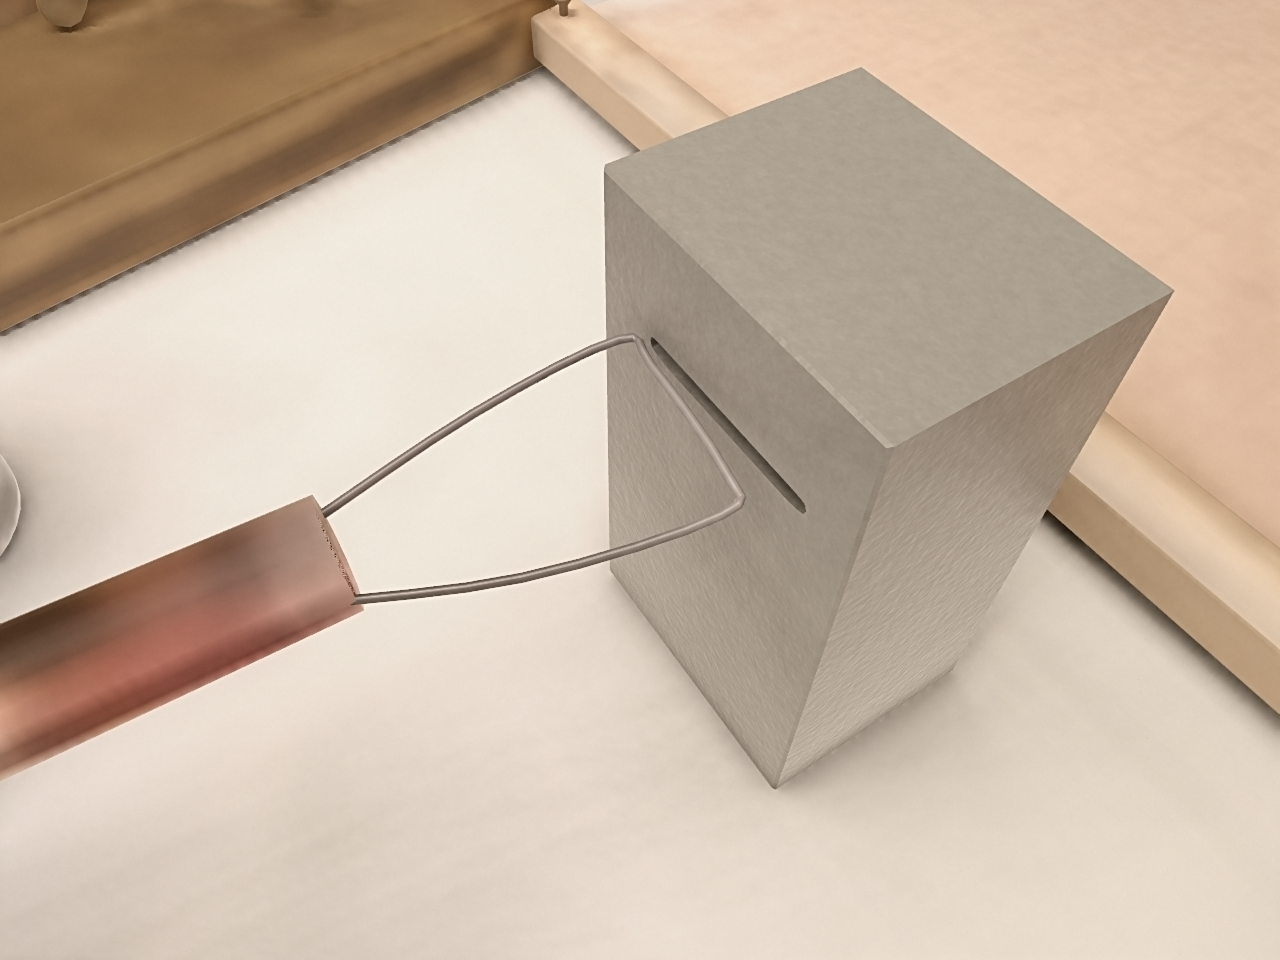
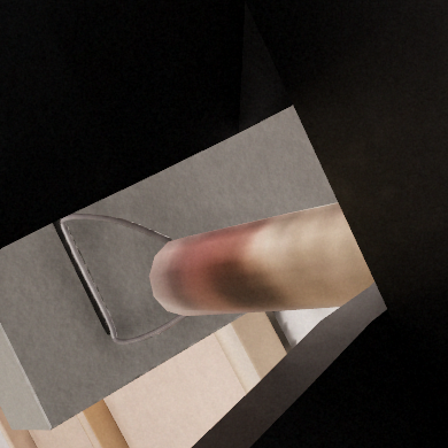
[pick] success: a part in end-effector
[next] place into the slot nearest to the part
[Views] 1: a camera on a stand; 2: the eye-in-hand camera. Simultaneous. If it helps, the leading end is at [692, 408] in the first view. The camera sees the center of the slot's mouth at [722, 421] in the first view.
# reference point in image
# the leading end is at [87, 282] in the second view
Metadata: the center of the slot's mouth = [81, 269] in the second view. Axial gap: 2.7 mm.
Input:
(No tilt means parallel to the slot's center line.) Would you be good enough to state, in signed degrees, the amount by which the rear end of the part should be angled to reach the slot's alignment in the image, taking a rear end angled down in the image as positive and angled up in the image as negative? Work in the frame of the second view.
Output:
-6°

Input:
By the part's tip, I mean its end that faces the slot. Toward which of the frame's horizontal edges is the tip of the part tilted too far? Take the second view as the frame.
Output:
Toward the top edge

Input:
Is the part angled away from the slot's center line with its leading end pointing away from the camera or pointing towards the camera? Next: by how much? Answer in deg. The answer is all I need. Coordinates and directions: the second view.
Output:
Towards, 5°

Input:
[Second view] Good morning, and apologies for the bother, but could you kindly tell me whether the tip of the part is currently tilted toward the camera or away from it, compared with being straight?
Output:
Toward
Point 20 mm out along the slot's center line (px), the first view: [603, 482]
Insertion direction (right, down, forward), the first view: [0.84, -0.43, 0.34]
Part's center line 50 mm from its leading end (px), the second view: [177, 267]
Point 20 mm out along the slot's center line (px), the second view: [103, 258]
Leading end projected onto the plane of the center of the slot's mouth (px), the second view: [85, 283]
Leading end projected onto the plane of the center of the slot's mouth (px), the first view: [708, 401]
